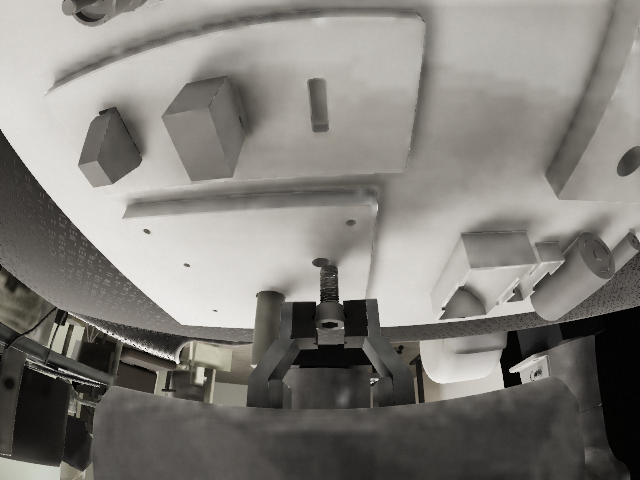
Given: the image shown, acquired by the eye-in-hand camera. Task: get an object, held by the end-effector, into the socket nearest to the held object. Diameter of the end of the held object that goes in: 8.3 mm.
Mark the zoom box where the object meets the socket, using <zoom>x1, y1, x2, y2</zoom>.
<zoom>290, 210, 400, 320</zoom>
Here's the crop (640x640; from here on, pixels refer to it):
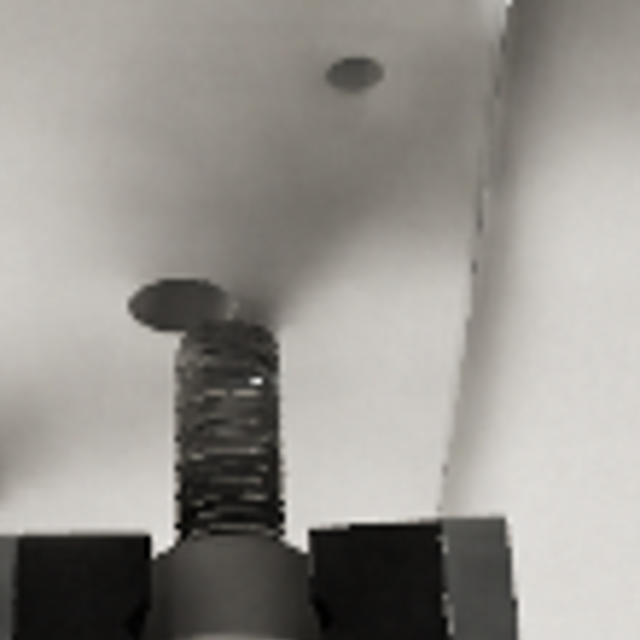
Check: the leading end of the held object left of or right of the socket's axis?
right
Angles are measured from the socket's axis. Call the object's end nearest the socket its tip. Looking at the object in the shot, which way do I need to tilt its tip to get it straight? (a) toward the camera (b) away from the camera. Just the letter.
a
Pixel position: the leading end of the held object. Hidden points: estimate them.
[227, 344]
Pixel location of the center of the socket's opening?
[181, 308]
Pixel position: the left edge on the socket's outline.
[129, 308]
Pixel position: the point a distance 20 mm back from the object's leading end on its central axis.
[230, 569]
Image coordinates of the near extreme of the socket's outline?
[181, 280]
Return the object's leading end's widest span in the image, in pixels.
105 px
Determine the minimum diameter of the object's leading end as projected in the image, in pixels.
57 px
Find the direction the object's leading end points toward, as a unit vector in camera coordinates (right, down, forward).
[0.00, -0.78, 0.63]
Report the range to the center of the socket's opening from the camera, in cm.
14.2 cm
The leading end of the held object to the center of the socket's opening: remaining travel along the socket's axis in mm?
2.4 mm
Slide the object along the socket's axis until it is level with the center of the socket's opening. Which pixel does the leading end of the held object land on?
[227, 319]
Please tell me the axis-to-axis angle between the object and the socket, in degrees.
3°
